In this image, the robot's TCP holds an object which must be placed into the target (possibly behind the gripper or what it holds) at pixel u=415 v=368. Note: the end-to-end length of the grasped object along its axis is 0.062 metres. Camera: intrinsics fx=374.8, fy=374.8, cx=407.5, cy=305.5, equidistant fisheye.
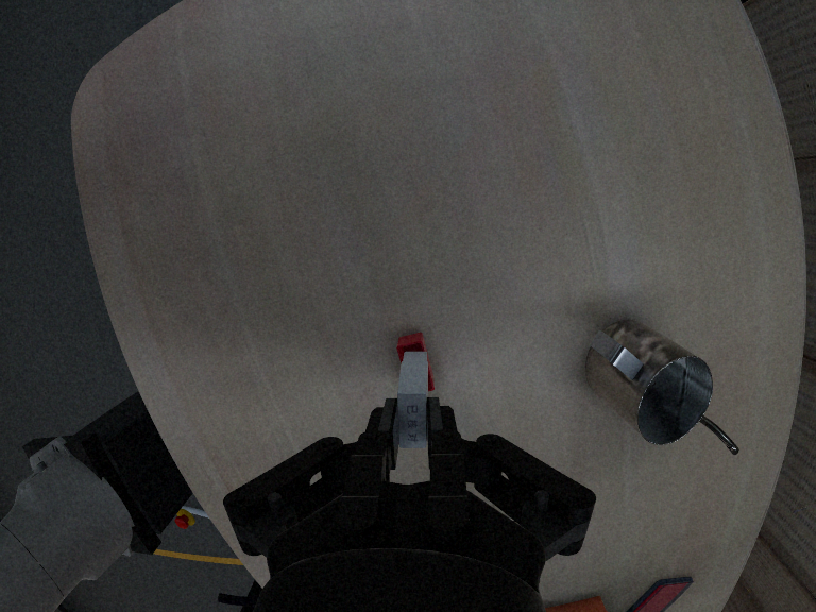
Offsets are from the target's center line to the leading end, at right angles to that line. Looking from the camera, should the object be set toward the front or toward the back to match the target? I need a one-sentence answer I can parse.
It should be set toward the front.

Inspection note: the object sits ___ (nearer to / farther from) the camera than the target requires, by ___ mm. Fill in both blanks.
Farther from, 3.3 mm

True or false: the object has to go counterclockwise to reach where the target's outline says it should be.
True.

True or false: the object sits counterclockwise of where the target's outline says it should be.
False.

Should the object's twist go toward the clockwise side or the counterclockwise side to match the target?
counterclockwise
